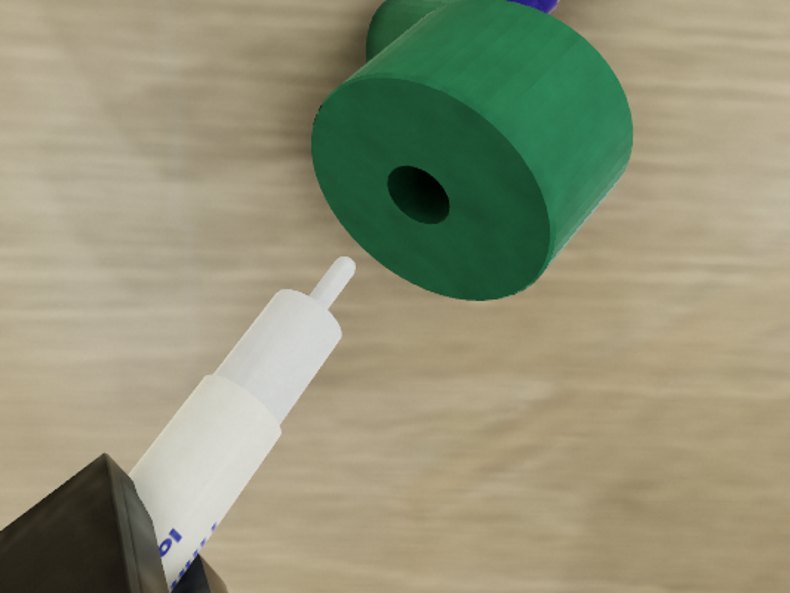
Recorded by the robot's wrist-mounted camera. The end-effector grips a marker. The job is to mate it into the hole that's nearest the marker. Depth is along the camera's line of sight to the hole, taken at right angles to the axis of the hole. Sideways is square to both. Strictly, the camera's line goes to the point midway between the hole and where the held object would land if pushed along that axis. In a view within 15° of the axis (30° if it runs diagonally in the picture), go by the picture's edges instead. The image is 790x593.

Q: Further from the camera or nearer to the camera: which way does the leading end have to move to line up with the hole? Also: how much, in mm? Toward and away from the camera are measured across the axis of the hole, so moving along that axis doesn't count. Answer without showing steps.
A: 4.1 mm further
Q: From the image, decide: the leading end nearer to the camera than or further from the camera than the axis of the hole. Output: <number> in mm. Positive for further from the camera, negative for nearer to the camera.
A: -4.1
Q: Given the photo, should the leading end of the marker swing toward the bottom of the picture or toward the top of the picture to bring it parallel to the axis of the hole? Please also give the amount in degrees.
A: 8° down
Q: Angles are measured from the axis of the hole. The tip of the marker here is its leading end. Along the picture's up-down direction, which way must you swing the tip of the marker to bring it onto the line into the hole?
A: Downward
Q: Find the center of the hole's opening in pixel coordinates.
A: (417, 195)
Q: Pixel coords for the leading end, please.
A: (349, 259)
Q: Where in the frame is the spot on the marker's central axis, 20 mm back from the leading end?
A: (265, 374)
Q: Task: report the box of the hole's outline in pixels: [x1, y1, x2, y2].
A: [387, 165, 449, 224]
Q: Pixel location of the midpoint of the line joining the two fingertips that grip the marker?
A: (85, 573)
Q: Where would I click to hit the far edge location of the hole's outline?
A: (401, 211)
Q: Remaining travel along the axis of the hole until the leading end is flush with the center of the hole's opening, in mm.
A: 18.9 mm
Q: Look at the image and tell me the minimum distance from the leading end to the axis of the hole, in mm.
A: 4.1
